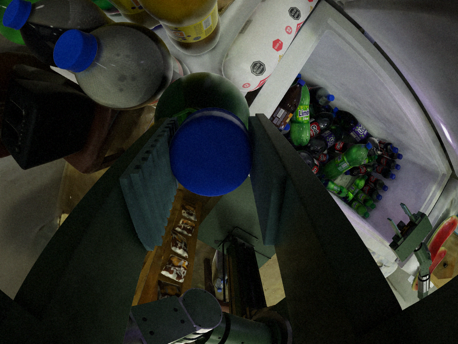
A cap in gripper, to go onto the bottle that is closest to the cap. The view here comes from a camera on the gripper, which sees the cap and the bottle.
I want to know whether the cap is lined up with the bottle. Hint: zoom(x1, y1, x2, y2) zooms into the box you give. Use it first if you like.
zoom(140, 70, 320, 250)
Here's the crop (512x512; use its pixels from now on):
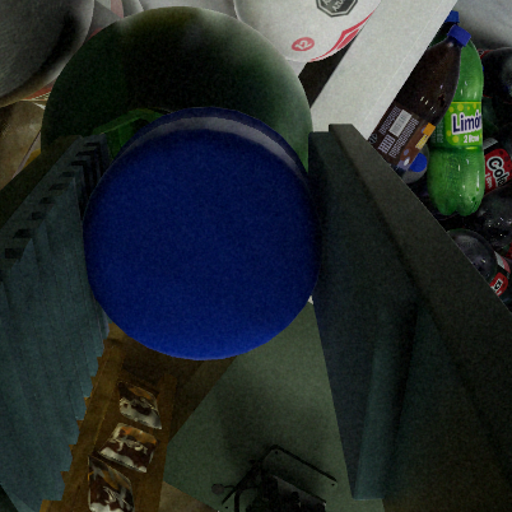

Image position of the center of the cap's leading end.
x=206, y=214

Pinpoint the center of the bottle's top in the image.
x=138, y=171

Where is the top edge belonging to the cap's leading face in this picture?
x=204, y=106

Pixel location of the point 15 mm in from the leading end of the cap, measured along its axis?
x=201, y=247

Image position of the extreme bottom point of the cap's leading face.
x=209, y=312

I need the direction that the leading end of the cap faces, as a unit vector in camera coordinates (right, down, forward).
[-0.03, -0.39, 0.92]

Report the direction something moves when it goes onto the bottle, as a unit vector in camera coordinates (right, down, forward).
[-0.04, -0.31, 0.95]

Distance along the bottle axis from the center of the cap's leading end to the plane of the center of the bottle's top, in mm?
Hard to tell when looking along the axis: about 25 to 39 mm. A side view would settle it.

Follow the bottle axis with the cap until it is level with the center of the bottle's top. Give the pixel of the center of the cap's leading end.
x=213, y=182

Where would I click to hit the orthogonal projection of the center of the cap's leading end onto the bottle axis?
x=102, y=199

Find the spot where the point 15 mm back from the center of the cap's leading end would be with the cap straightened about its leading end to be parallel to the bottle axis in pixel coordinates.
x=202, y=237

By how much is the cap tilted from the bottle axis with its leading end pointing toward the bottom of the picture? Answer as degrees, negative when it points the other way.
-5

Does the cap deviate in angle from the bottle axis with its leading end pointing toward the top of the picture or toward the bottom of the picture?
Up

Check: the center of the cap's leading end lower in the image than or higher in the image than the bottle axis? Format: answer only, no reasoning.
Lower

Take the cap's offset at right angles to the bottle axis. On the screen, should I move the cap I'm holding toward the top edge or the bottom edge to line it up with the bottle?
top

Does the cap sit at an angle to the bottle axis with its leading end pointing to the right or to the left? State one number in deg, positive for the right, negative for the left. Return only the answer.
1

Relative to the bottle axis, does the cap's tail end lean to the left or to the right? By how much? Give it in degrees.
Left, 1°
